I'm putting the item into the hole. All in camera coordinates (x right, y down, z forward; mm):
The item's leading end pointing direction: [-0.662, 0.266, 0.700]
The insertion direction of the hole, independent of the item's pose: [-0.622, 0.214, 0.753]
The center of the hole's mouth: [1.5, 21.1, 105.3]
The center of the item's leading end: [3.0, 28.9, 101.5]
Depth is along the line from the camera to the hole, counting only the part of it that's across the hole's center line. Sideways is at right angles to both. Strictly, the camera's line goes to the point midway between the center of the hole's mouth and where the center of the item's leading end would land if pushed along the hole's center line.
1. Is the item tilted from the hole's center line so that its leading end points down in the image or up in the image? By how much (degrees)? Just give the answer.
down, 3.5°
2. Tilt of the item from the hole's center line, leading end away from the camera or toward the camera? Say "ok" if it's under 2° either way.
toward
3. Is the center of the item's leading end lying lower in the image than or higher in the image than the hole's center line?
lower
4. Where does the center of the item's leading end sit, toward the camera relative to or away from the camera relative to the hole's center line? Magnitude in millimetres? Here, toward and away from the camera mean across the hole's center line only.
toward, 0.3 mm
